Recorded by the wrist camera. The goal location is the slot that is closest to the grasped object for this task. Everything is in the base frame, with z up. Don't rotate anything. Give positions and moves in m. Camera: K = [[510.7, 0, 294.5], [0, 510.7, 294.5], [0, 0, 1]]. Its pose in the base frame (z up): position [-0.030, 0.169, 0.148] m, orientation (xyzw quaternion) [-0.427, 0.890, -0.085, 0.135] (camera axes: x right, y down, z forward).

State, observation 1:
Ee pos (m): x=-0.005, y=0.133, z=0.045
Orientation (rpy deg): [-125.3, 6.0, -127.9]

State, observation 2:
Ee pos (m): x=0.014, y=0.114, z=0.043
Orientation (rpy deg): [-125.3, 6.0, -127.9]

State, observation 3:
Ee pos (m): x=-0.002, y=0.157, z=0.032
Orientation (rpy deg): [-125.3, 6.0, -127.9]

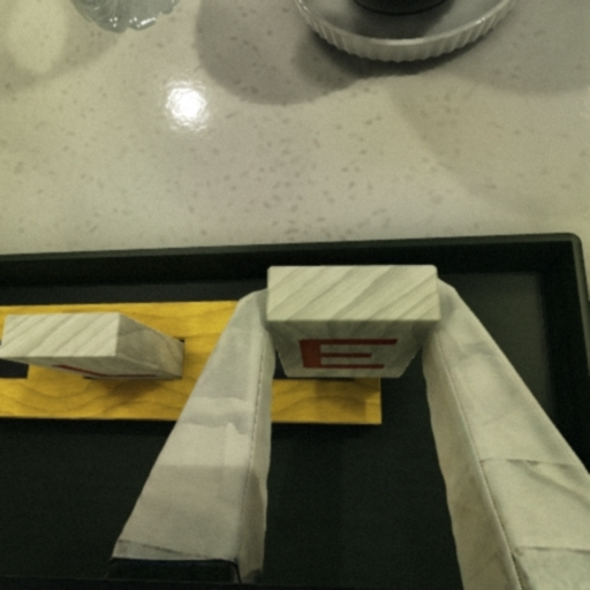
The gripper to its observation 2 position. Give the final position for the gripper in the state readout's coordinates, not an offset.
x=0.014, y=0.114, z=0.043

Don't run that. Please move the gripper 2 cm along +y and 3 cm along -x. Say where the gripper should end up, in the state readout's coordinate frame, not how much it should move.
x=-0.032, y=0.177, z=0.032

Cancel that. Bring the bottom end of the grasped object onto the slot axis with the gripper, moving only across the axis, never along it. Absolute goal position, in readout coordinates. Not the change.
x=0.009, y=0.168, z=0.032
